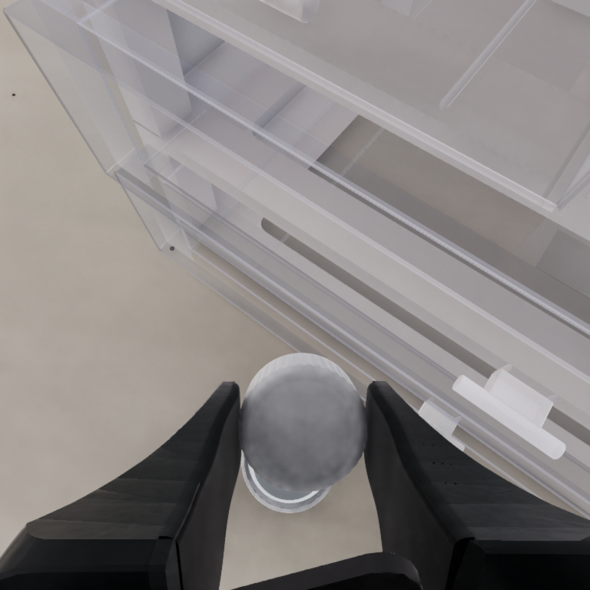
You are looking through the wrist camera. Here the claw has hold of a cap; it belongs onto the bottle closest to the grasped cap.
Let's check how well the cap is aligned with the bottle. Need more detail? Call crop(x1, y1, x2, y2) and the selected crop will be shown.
crop(170, 310, 430, 570)
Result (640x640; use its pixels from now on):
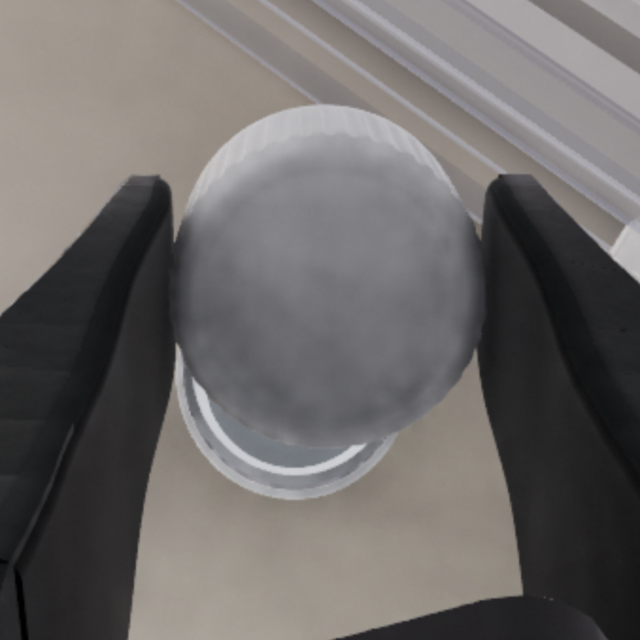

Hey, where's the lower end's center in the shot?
(322, 242)

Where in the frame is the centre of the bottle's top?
(295, 359)

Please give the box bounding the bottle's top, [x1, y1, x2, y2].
[182, 242, 409, 486]

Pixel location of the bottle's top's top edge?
(296, 242)

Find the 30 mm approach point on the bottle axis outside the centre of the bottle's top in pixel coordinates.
(297, 345)

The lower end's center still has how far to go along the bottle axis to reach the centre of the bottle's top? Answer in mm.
Can't tell exactly from nearly end-on: probably 8 to 25 mm. A look from the side would help.

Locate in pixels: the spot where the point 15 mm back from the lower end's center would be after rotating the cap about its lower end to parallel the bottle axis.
(327, 222)

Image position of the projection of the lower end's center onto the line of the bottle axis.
(296, 352)

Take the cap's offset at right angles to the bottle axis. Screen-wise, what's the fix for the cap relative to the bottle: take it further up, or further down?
Take it further down on the screen.

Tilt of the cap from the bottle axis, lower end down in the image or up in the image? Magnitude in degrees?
up, 26.8 deg

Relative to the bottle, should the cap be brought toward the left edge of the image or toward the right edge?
It should be brought toward the left edge.

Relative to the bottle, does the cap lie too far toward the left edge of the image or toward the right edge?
It lies too far toward the right edge.
